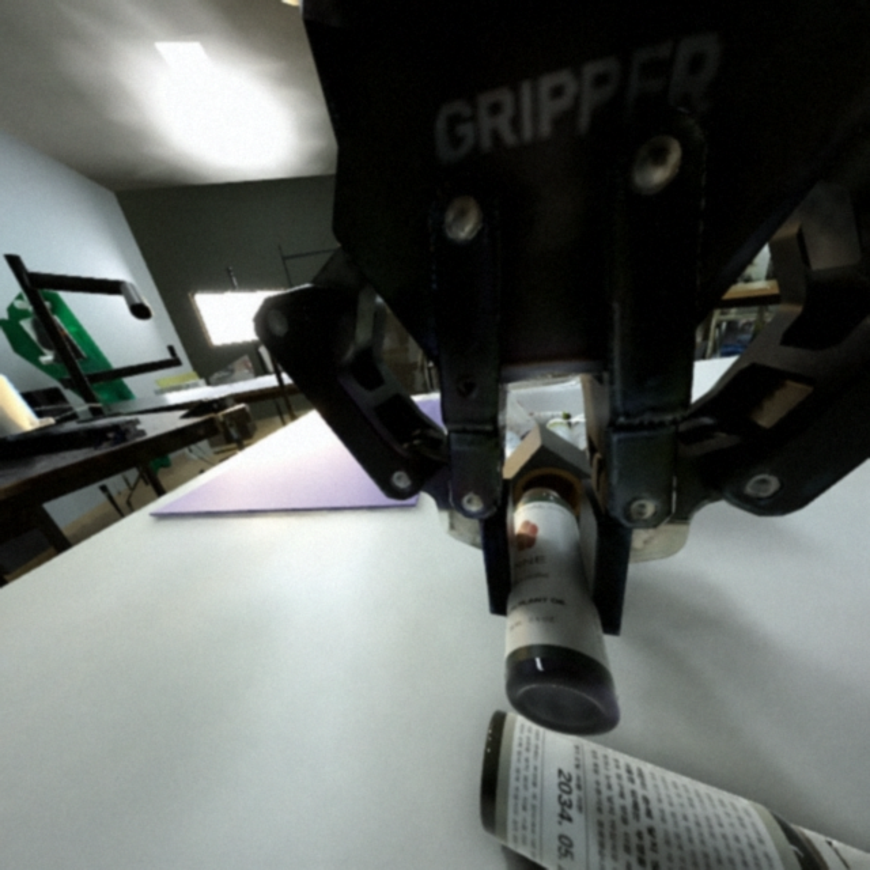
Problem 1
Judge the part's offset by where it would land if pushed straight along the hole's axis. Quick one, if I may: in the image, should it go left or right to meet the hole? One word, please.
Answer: right
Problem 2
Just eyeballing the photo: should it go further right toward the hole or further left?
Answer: It should go further right.
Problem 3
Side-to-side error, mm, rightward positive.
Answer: -3 mm
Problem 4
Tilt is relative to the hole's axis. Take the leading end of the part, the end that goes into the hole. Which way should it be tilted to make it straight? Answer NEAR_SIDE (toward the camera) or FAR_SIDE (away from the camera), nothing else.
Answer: FAR_SIDE
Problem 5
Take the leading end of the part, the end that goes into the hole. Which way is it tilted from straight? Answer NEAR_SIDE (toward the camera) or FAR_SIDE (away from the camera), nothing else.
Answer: NEAR_SIDE
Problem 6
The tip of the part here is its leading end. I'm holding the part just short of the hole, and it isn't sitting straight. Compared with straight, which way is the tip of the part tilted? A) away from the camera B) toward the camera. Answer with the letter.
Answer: B
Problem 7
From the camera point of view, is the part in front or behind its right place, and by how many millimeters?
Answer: In front, 3 mm
